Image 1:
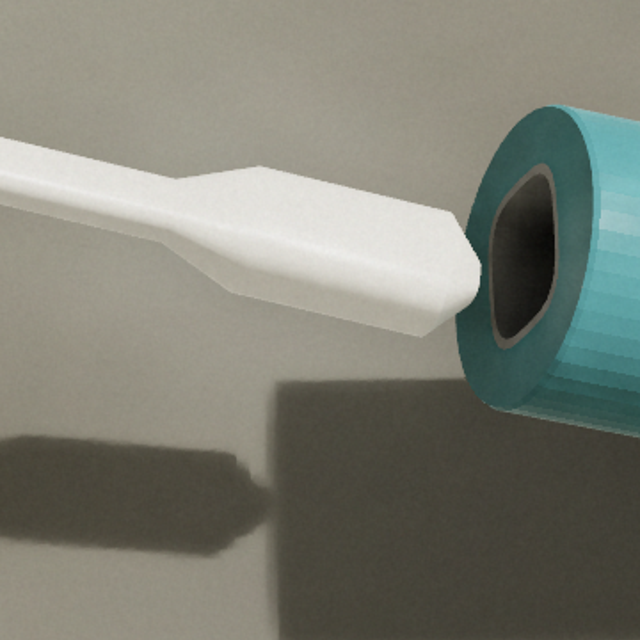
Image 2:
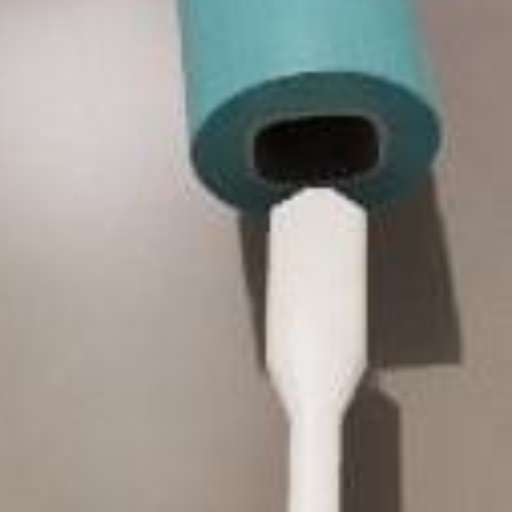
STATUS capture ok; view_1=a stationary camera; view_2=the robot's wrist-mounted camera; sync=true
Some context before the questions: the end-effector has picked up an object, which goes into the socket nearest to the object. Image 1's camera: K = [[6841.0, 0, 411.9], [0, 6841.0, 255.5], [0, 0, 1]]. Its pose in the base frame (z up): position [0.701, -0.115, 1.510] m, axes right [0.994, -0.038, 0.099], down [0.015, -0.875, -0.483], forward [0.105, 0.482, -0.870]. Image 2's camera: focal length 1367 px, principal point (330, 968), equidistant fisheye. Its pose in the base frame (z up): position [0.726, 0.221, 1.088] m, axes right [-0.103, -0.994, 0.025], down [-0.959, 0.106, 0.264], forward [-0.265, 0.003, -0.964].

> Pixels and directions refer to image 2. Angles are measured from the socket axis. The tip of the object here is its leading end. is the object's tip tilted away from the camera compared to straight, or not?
no

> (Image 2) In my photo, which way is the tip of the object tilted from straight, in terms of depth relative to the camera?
Toward the camera

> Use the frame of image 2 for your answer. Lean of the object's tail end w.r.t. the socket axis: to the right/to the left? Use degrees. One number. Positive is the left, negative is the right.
7

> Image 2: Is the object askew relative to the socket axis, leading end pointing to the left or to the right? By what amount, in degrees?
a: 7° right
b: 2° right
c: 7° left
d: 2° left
a

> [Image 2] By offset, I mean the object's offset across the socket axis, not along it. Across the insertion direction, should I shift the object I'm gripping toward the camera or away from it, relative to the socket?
I should shift it toward the camera.
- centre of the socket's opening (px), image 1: (523, 256)
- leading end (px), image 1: (473, 283)
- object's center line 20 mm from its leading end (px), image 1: (283, 238)
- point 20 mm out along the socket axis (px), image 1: (341, 219)
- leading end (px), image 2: (318, 195)
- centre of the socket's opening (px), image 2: (316, 150)
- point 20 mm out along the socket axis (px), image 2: (334, 276)
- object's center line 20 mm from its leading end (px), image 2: (316, 331)
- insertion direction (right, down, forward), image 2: [-0.11, -0.99, 0.08]
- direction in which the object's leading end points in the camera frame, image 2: [0.01, -1.00, -0.04]
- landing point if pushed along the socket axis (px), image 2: (316, 183)
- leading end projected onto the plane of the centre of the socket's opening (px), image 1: (491, 287)
